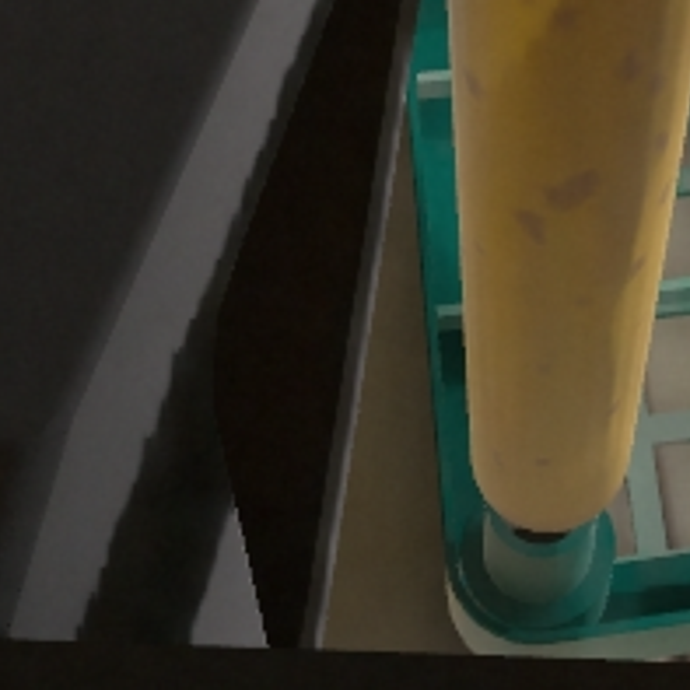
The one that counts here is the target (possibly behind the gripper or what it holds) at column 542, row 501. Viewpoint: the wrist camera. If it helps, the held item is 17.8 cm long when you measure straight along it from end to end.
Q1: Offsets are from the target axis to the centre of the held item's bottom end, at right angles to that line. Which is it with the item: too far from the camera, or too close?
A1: Too close to the camera, 5 mm.
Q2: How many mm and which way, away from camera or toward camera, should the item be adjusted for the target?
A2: 5 mm away from the camera.
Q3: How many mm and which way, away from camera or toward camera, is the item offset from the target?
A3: 5 mm toward the camera.
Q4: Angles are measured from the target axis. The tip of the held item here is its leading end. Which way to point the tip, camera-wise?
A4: Toward the camera.
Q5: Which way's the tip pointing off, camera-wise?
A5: Away from the camera.
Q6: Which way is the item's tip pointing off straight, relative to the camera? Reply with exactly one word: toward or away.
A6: away
